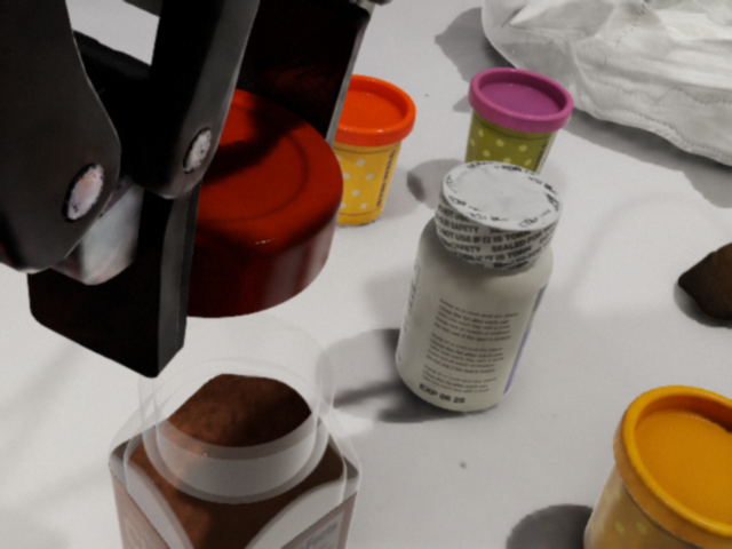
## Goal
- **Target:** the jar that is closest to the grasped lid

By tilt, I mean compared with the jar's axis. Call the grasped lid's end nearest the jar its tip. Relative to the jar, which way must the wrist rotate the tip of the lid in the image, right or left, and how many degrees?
Right, 5.6 degrees

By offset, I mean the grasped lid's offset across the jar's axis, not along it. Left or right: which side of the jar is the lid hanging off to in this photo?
left

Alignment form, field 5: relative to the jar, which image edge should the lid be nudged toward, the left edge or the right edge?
Right edge

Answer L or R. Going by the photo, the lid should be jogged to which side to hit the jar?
R

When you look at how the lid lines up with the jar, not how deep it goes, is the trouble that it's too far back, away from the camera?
Yes

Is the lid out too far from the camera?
Yes

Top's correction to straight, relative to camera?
3.3° away from the camera.

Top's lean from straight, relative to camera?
3.3° toward the camera.

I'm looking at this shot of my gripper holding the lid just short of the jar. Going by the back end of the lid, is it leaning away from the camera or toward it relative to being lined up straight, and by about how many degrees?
Toward the camera, 3.3°
